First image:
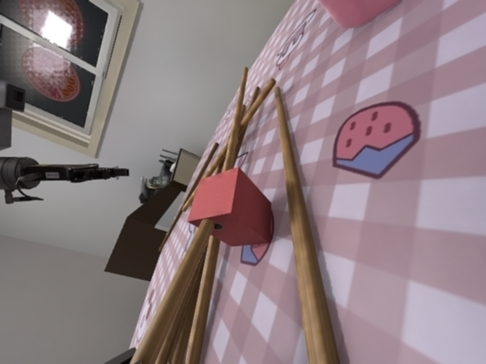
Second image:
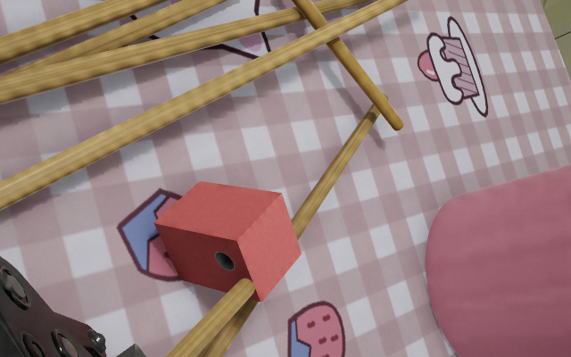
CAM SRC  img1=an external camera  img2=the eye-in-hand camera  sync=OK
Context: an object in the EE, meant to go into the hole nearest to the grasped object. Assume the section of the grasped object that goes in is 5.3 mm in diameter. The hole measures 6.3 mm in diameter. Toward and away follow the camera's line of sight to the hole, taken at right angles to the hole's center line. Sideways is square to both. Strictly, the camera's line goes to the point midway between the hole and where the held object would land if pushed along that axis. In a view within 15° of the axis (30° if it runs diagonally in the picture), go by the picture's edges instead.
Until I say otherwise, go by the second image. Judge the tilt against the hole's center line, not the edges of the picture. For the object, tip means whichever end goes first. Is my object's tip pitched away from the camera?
Yes.

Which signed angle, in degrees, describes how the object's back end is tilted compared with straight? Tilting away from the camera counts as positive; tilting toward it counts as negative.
-11.3°
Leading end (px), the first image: [209, 221]
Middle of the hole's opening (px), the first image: [215, 226]
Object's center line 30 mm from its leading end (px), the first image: [165, 314]
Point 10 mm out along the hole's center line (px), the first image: [210, 250]
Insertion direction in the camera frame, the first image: [0.11, -0.80, 0.60]
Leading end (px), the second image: [248, 284]
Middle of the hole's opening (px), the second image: [224, 261]
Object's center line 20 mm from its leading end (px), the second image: [207, 328]
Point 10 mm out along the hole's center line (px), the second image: [203, 284]
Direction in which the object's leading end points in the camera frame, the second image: [0.48, -0.43, 0.77]
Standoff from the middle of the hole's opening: 2.3 mm
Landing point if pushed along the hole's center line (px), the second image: [253, 279]
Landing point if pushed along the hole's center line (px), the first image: [210, 215]
